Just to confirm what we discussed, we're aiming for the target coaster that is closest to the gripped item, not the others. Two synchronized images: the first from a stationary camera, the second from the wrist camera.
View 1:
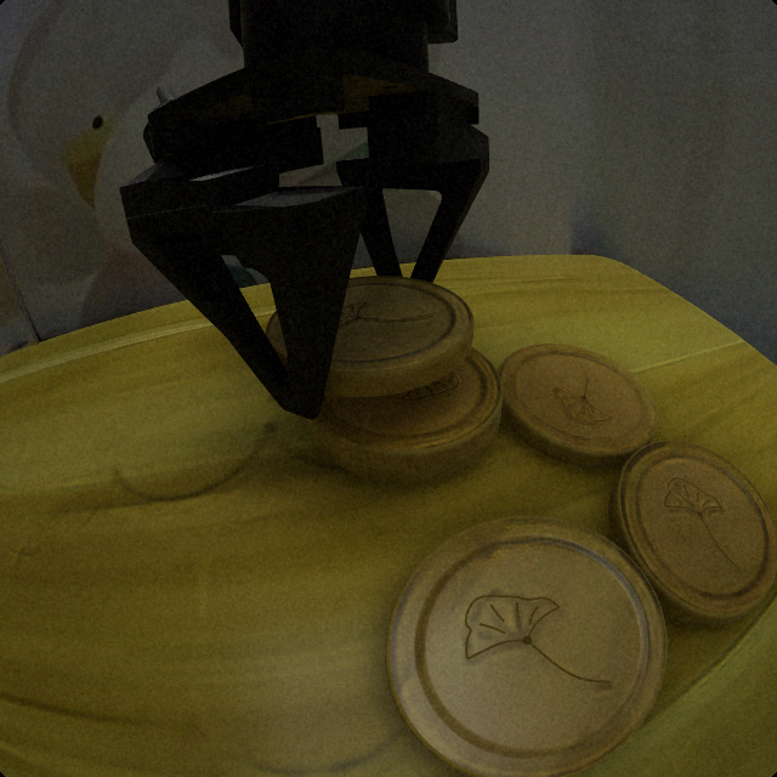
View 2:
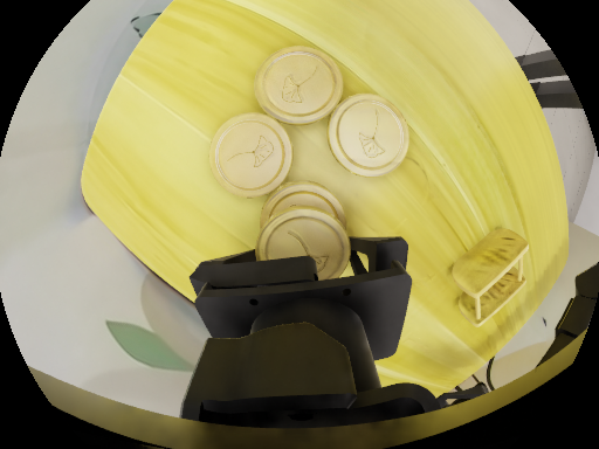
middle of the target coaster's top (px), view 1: (402, 377)
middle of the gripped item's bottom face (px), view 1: (370, 333)
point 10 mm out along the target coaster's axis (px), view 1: (402, 355)
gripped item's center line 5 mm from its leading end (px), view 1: (369, 322)
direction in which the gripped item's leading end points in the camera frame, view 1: [0.04, 0.78, 0.62]
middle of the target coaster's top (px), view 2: (303, 226)
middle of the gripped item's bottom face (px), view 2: (303, 249)
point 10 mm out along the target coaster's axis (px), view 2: (303, 230)
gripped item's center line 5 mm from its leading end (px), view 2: (303, 252)
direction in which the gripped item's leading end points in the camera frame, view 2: [0.00, -0.34, 0.94]
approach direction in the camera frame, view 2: [0.01, -0.33, 0.94]
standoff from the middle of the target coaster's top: 15 mm
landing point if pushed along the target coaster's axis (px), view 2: (303, 242)
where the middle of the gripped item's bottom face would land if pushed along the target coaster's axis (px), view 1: (371, 364)

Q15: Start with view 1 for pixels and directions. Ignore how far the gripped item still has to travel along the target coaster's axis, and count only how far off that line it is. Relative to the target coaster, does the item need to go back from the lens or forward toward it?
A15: Forward toward the lens, 9 mm.

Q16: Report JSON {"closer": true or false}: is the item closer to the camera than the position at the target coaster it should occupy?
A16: {"closer": false}

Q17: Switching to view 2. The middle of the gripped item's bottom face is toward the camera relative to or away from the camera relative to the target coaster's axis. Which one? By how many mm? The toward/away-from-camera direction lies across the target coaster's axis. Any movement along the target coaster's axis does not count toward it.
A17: away, 15 mm

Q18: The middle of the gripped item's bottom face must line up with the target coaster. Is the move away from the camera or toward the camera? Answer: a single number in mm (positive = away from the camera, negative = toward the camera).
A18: -15
